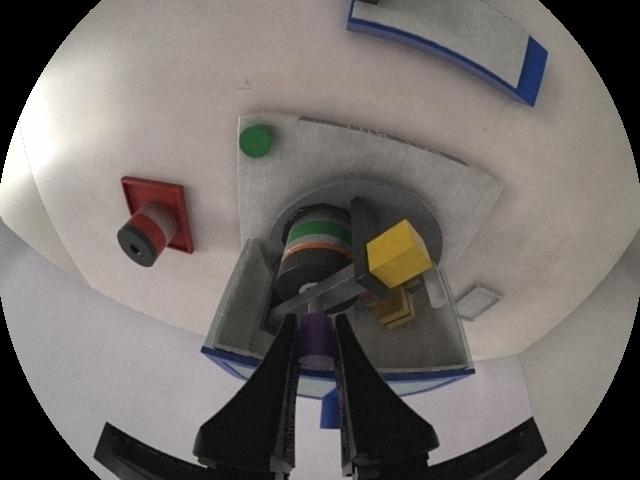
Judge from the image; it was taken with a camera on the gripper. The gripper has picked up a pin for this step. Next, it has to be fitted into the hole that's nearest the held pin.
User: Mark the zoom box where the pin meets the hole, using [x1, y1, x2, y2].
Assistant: [250, 260, 350, 360]
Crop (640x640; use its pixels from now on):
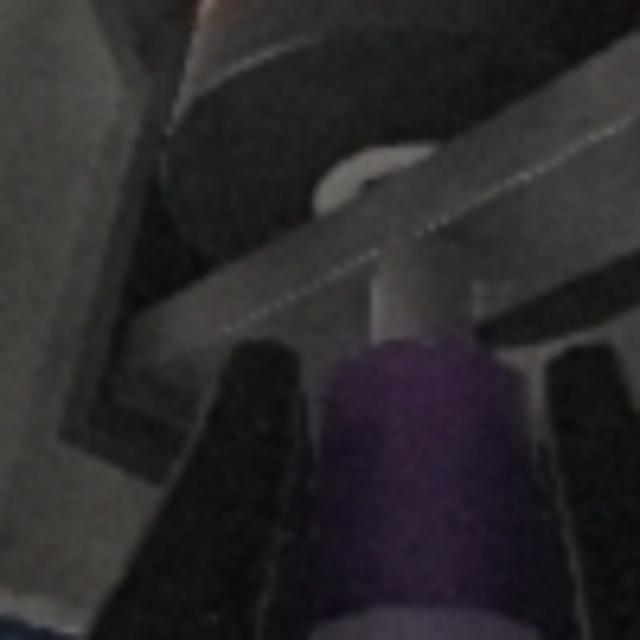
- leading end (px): x=422, y=249
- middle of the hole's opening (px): x=420, y=295
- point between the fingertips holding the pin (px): x=423, y=444
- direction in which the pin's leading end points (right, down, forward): [-0.01, -0.63, 0.77]
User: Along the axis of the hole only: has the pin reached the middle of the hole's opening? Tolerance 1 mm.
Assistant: yes
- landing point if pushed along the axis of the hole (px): x=423, y=240
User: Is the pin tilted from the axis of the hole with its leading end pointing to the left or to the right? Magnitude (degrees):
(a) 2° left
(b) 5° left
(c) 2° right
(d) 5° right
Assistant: b
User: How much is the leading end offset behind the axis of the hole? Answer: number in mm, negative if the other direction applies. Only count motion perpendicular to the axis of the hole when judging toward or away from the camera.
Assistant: -9.0
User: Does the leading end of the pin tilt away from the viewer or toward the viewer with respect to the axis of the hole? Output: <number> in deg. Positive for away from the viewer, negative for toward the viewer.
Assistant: 2
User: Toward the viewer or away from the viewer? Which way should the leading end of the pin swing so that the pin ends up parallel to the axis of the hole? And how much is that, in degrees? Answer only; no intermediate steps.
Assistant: 2° toward
